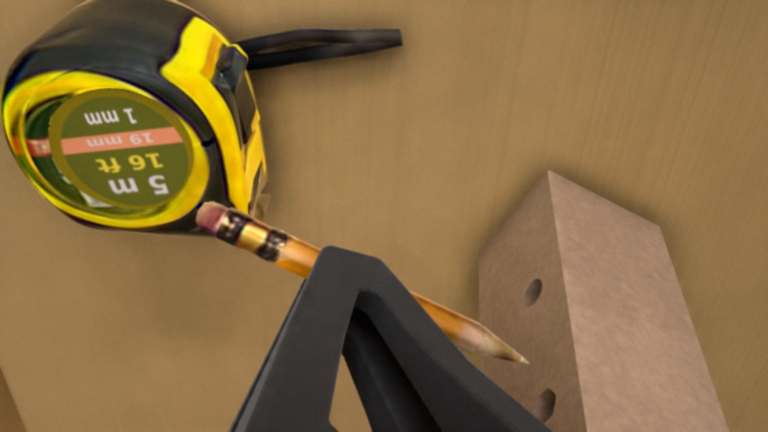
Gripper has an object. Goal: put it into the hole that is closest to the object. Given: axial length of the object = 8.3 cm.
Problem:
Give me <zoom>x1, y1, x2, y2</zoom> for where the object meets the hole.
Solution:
<zoom>350, 152, 630, 432</zoom>
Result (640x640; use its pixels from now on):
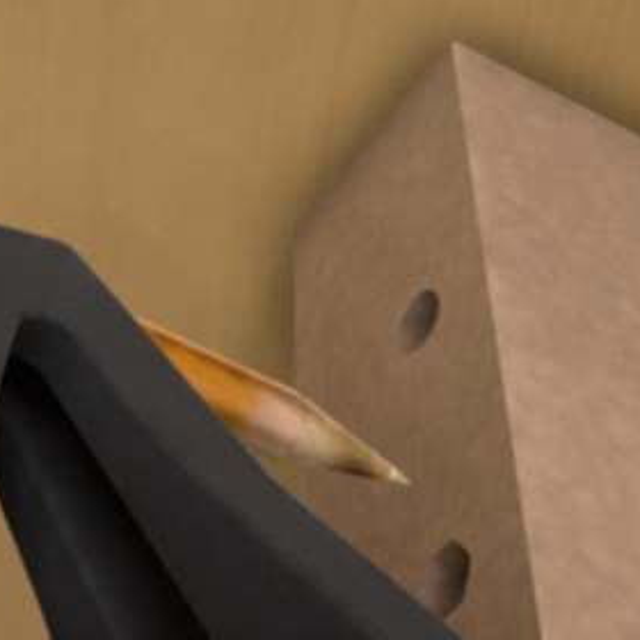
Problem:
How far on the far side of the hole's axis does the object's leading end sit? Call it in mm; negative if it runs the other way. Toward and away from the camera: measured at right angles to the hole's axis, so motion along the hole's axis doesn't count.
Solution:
-4.3
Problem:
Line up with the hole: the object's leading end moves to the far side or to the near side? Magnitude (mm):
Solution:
4.3 mm to the far side
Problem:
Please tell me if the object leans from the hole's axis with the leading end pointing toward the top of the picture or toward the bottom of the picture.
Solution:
down
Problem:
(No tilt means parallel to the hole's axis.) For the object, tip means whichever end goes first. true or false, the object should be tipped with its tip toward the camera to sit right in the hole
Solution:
false
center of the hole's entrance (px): (444, 582)
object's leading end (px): (412, 484)
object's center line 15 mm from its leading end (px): (286, 425)
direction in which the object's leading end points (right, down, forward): [0.88, 0.44, 0.18]
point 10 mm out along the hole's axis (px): (364, 548)
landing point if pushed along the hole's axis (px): (491, 519)
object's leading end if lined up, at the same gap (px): (365, 549)
